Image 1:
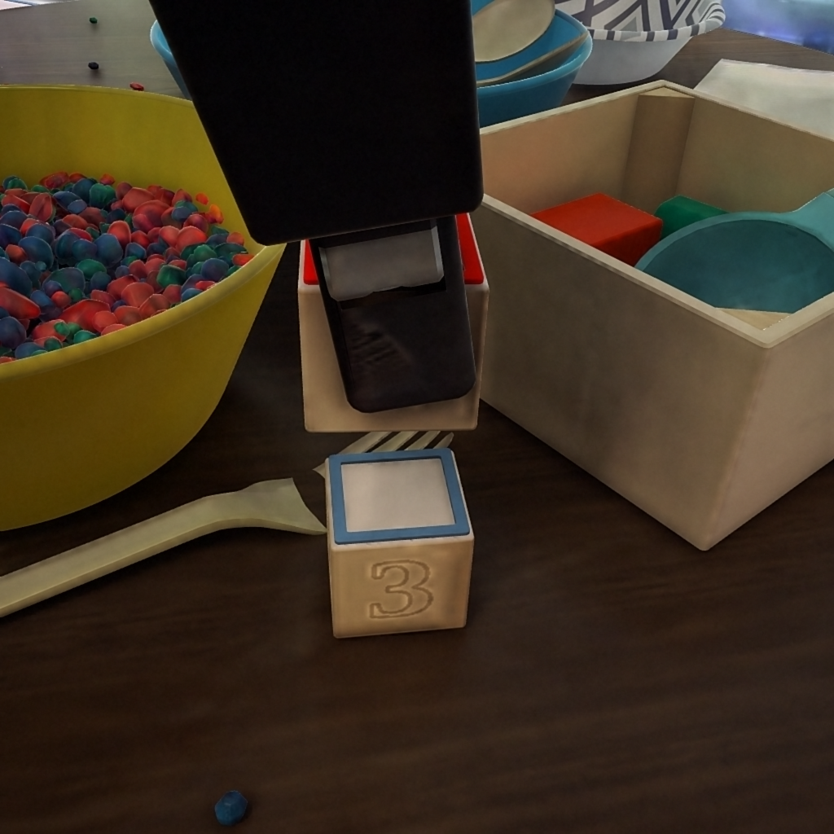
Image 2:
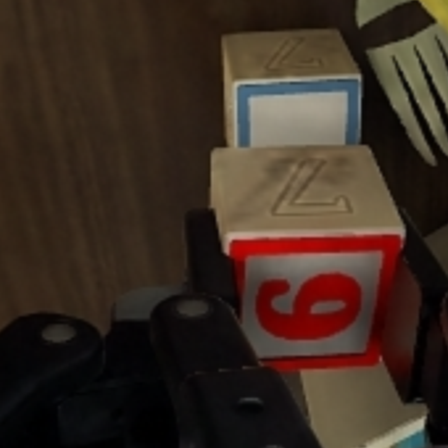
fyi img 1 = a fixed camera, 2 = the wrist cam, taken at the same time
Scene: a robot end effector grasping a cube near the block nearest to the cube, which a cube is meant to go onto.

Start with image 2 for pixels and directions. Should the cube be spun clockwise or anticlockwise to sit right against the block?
anticlockwise

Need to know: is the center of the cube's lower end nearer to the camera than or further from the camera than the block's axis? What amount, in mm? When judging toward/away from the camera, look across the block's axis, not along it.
5.1 mm nearer

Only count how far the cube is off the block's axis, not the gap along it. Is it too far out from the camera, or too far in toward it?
Too far in toward the camera, 5.1 mm.

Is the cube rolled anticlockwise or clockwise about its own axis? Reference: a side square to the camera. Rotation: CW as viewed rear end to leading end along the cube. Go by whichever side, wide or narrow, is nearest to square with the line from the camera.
Clockwise
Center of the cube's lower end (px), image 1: (387, 384)
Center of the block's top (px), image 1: (396, 491)
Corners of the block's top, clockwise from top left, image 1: (327, 454), (450, 446), (472, 532), (334, 542)
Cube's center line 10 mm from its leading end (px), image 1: (388, 339)
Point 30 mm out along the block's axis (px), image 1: (398, 378)
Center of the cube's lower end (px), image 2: (285, 211)
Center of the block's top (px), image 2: (298, 138)
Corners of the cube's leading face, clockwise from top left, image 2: (210, 145), (369, 142), (352, 270), (206, 275)
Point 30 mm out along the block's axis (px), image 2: (322, 208)
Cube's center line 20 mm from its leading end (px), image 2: (301, 272)
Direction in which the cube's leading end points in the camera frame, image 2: [-0.03, -0.49, 0.87]
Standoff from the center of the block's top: 34.6 mm
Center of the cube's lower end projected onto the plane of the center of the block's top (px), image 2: (263, 129)
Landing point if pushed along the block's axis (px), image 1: (386, 518)

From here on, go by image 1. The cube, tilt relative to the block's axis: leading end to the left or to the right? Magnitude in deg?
0 degrees

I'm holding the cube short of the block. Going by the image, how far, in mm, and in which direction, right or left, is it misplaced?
2.1 mm, left

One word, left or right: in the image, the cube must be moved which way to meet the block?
right
